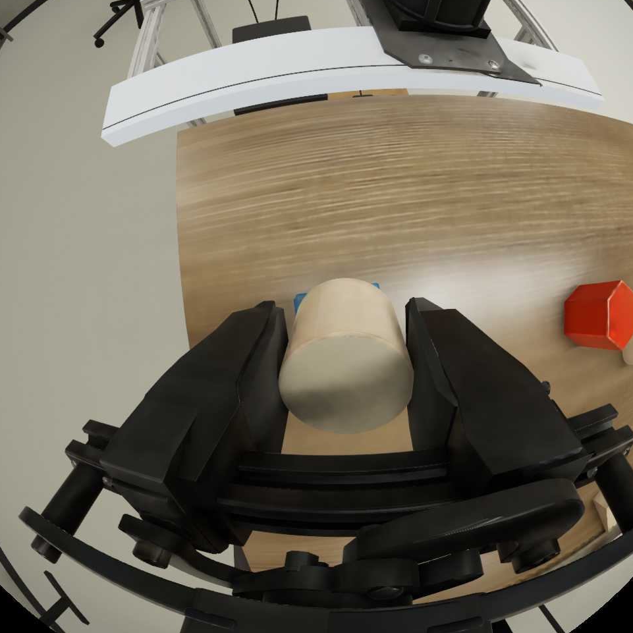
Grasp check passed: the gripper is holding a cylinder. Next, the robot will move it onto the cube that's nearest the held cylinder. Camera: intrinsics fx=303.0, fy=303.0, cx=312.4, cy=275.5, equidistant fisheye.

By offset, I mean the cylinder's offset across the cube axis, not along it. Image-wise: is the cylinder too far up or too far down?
Too far up
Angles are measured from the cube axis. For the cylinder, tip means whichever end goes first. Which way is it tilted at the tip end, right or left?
right
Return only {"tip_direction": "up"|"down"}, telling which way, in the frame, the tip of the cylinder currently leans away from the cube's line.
{"tip_direction": "up"}
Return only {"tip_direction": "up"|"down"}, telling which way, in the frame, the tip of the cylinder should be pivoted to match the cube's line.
{"tip_direction": "down"}
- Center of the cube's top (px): (342, 329)
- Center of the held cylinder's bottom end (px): (346, 324)
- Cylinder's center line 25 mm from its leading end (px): (345, 379)
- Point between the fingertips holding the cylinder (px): (346, 340)
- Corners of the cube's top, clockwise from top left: (293, 293), (379, 281), (389, 364), (304, 375)
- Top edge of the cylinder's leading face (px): (346, 276)
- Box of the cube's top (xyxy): [293, 281, 389, 375]
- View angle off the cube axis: 5.5°
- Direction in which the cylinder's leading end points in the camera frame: [0.10, -0.35, 0.93]
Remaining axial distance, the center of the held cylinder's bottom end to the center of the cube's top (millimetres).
Unclear from nearly end-on: probably 9 to 21 mm. A side view would help.
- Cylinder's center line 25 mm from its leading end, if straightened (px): (353, 331)
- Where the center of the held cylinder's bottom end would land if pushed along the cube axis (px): (343, 321)
